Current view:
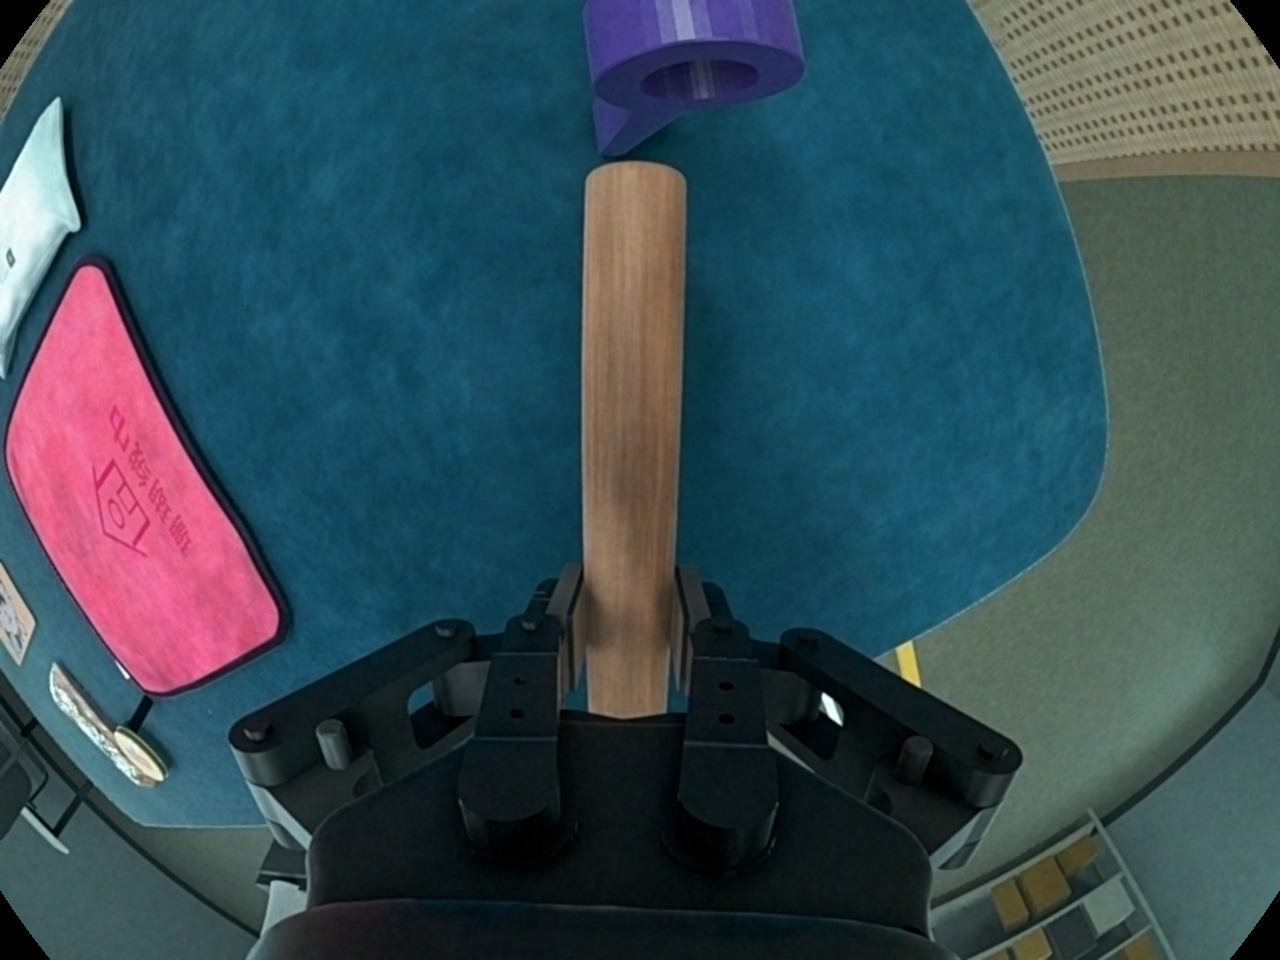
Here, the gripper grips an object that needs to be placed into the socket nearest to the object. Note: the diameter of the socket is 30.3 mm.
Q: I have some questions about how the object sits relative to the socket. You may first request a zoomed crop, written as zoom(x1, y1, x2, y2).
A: zoom(300, 0, 860, 560)
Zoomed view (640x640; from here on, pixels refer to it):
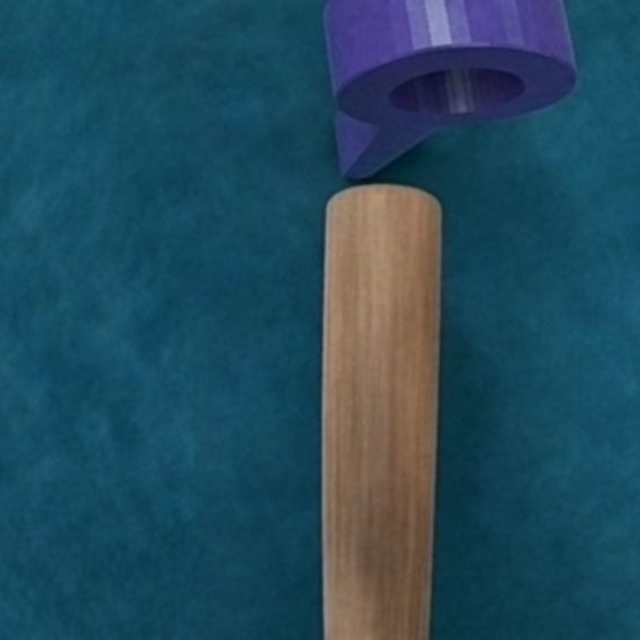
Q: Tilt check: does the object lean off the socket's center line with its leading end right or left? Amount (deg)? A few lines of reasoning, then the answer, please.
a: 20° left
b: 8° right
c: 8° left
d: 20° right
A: Leading end at (384, 198)
50 mm back along its center line: (379, 420)
If it were straight, that would be at (411, 415)
The difference has a component of 29.4 px left
At about 4.47 px/mm, that's 29.4 / 4.47 = 6.6 mm
Its back end leans asin(6.6 / 50) = 8° that way, so its leading end points right
=> b
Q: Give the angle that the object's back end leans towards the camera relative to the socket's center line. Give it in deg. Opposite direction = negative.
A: 7
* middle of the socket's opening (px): (456, 92)
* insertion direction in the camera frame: [-0.12, -0.92, -0.38]
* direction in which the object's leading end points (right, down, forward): [0.02, -0.96, -0.27]
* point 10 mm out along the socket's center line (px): (462, 132)
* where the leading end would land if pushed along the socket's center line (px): (371, 103)
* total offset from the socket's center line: 18.9 mm
